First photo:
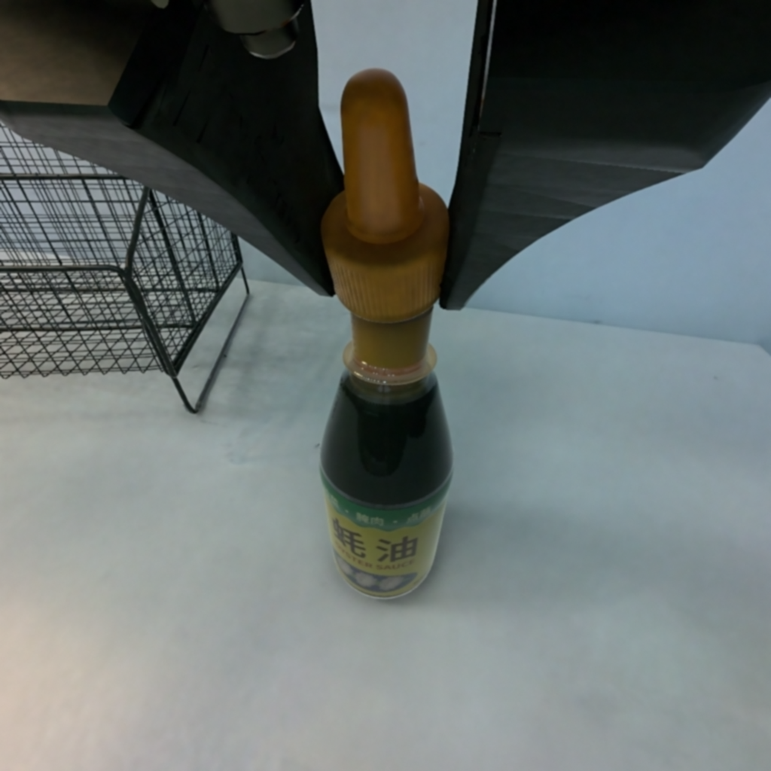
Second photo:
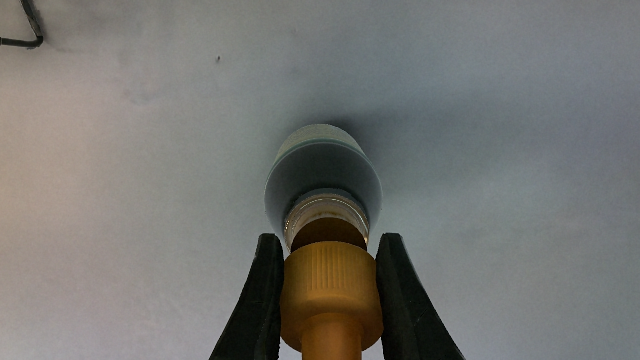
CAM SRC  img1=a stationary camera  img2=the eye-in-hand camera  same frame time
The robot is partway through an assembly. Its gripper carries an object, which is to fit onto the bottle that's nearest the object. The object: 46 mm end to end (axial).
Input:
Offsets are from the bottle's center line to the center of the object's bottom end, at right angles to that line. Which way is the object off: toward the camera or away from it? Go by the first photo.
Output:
Toward the camera, 3.2 mm.
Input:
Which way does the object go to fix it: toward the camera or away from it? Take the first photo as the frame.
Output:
Away from the camera, 3.2 mm.
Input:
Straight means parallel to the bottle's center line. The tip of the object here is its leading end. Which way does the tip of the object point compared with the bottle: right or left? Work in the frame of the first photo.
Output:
Right
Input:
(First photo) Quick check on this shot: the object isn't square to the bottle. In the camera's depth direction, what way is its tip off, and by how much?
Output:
Away from the camera, 25°
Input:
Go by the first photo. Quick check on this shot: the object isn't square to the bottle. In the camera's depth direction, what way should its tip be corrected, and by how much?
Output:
Toward the camera, 25°
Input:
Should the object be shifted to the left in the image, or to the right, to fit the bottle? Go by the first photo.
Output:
It should be shifted to the right.
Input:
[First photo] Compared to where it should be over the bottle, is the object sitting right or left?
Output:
left
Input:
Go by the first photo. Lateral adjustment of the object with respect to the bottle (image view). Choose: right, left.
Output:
Right
